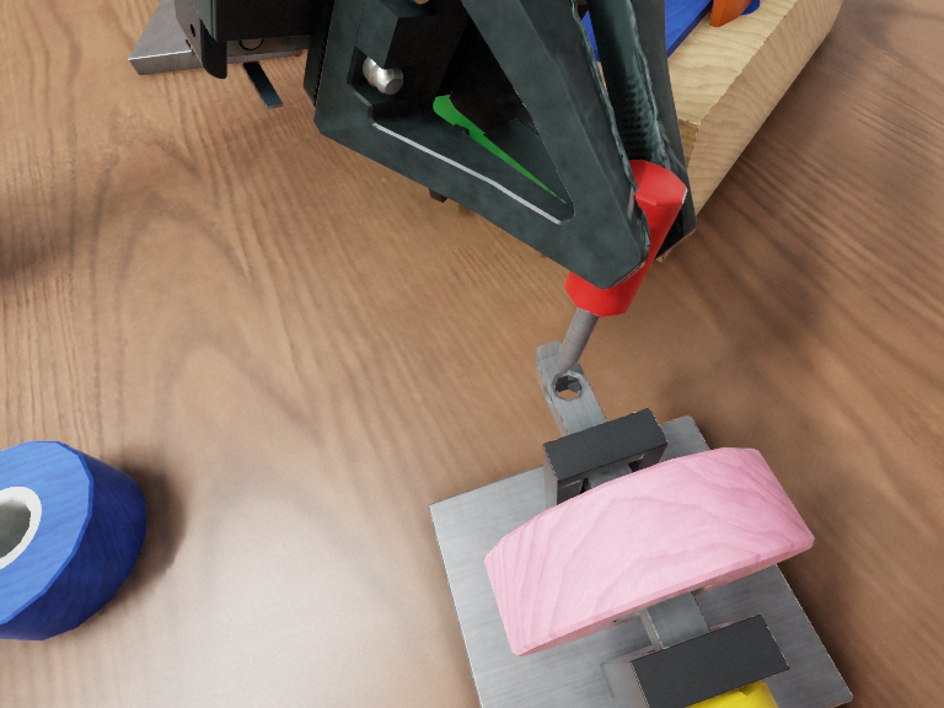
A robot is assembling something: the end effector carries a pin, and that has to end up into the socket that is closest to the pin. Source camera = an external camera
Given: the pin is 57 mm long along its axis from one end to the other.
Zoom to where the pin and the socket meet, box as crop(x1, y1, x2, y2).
crop(500, 250, 670, 420)
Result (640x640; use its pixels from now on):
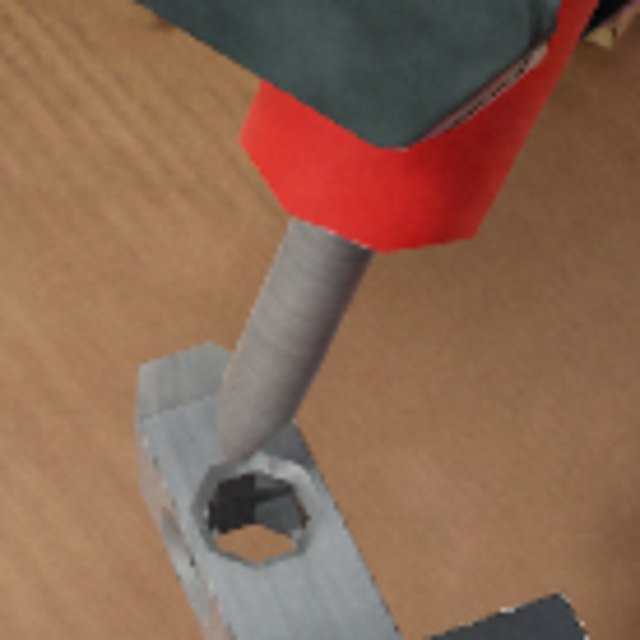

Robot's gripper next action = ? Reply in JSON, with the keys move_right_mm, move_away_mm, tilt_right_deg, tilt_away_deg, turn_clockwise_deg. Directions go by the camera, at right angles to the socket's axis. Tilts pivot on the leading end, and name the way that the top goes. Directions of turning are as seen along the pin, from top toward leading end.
{"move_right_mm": 1.7, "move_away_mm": -2.1, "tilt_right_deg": -15, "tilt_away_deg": -14, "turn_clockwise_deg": 0}
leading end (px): (235, 451)
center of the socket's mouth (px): (257, 509)
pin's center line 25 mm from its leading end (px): (351, 196)
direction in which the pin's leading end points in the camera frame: [-0.16, 0.66, 0.74]
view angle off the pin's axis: 44°
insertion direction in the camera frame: [0.13, 0.50, 0.86]
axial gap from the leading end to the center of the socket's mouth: 4.7 mm
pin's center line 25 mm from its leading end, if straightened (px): (241, 255)
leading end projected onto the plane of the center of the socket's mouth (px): (234, 482)
